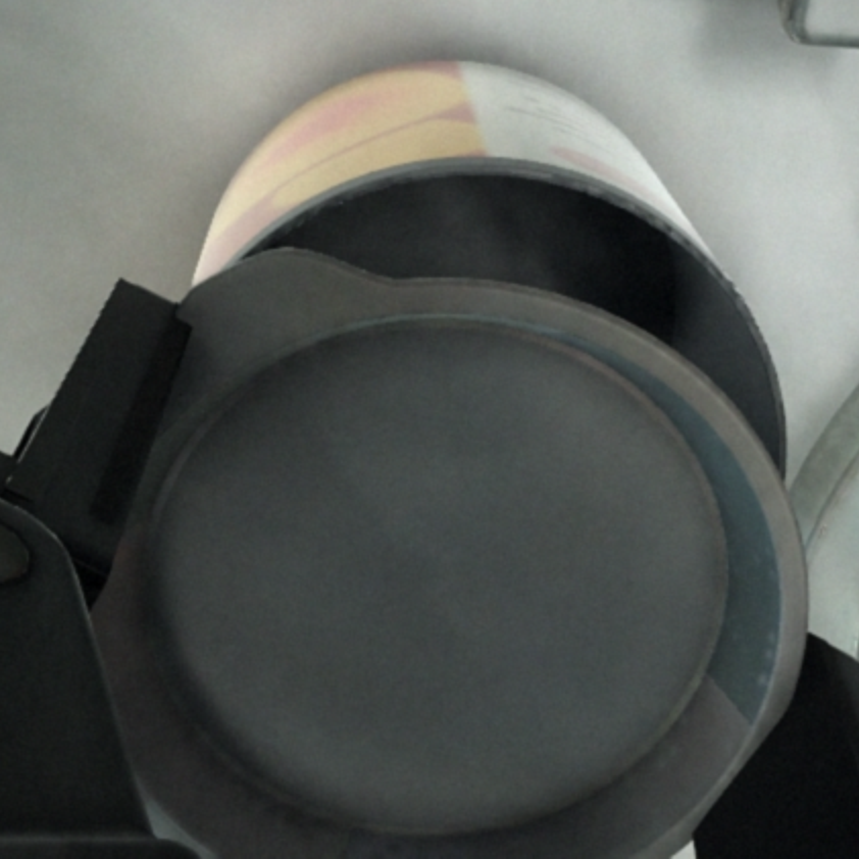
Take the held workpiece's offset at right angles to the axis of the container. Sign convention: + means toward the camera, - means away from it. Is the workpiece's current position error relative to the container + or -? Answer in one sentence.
The error is -.
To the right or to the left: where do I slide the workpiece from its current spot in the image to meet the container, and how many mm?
To the right, 4.7 mm
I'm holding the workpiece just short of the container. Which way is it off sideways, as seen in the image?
Left.
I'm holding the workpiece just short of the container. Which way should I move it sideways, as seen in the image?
Right.
